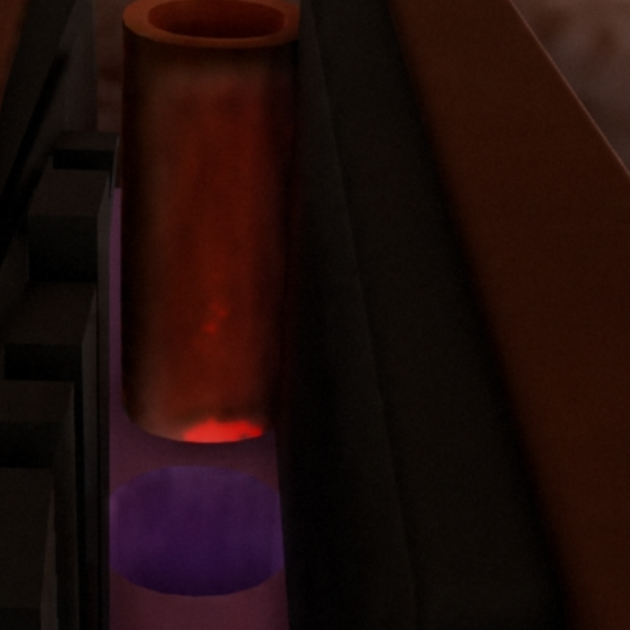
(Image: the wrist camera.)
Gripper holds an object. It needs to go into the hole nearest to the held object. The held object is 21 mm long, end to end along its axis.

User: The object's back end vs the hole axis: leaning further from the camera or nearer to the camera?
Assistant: further
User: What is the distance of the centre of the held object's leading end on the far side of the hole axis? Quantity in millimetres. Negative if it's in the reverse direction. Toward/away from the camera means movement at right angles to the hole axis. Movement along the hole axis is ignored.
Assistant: -0.1
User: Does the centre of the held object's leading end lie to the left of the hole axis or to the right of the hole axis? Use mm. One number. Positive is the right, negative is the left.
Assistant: 0.3
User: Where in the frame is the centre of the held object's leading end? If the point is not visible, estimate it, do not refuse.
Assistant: (205,398)
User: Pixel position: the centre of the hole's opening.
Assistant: (196,527)
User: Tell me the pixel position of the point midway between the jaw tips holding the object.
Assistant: (199,199)
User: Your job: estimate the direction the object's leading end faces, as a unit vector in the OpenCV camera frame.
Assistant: [-0.03, 0.93, 0.37]
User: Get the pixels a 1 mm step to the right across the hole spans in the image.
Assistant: 18.6
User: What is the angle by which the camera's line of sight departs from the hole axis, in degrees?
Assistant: 42.1
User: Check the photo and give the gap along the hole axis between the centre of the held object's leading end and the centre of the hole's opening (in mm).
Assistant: 9.3
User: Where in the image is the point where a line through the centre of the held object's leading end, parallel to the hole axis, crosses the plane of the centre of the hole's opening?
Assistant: (201,528)
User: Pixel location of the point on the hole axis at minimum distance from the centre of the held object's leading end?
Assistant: (199,397)
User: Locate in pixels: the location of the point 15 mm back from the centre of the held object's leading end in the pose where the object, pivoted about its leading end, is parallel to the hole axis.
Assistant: (213,149)
